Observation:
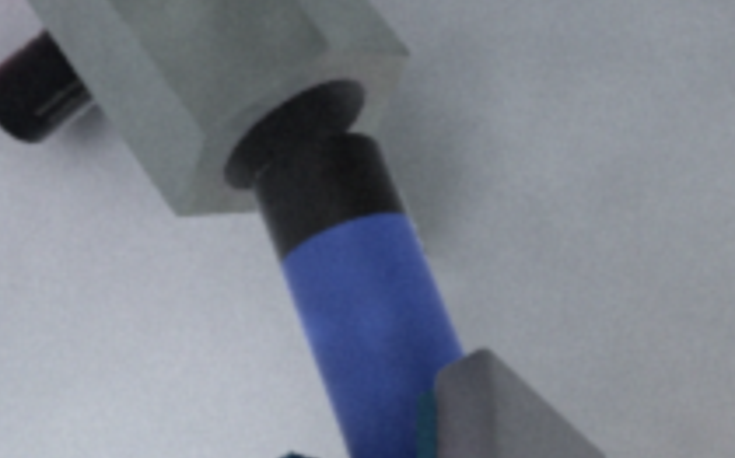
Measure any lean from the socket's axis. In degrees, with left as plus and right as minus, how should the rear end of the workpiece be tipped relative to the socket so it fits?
-14.0°
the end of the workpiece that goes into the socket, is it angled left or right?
right
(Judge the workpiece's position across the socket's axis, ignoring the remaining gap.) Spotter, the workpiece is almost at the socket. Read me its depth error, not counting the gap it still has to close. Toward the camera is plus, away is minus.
+2.8 mm
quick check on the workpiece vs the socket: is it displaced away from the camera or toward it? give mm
toward the camera, 2.8 mm
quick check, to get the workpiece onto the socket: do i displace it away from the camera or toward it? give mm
away from the camera, 2.8 mm
